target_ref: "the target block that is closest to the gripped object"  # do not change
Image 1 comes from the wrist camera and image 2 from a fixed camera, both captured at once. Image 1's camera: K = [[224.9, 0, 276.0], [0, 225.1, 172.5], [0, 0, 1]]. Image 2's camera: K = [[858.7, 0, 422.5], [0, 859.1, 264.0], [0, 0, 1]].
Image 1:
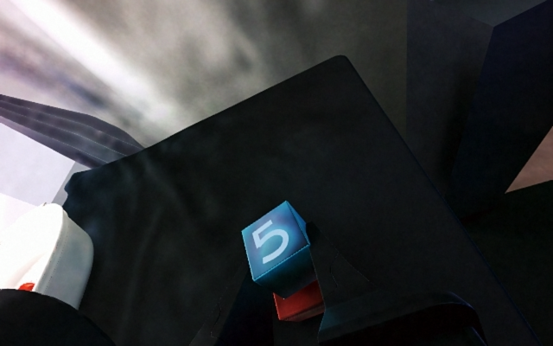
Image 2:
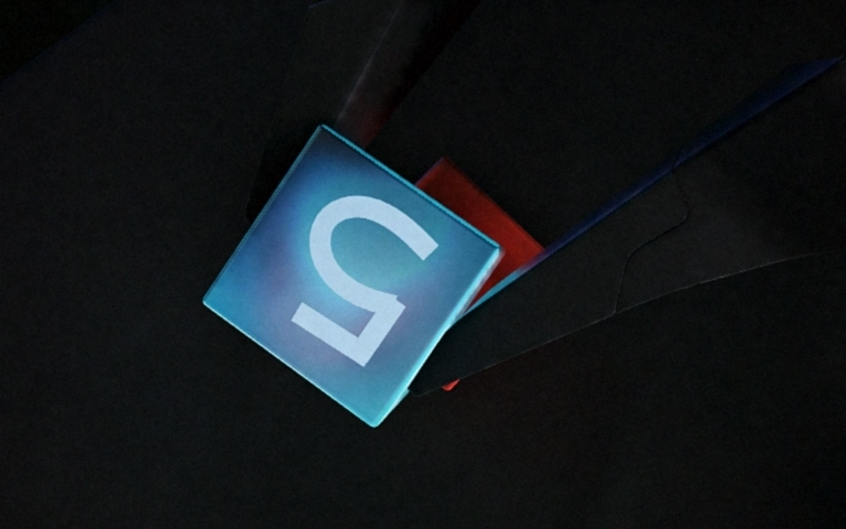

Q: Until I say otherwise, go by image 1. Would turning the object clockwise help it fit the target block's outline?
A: Yes.
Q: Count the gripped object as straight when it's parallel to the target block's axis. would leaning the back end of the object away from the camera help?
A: no
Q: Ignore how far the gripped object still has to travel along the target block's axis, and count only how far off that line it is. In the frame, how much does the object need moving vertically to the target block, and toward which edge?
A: 10.3 mm, toward the bottom edge
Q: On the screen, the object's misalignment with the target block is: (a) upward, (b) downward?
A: (a) upward
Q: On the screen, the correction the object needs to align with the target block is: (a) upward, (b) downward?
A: (b) downward
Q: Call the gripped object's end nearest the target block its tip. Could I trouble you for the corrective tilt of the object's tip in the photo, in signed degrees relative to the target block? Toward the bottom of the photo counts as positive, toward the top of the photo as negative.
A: -5°
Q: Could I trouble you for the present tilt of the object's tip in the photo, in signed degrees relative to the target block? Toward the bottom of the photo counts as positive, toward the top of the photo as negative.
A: +5°
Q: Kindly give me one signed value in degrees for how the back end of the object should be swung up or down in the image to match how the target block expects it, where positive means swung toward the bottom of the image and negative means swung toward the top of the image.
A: +5°
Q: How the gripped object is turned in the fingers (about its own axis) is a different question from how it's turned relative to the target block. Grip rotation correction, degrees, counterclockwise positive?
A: -11°
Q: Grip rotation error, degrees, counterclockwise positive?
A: +11°
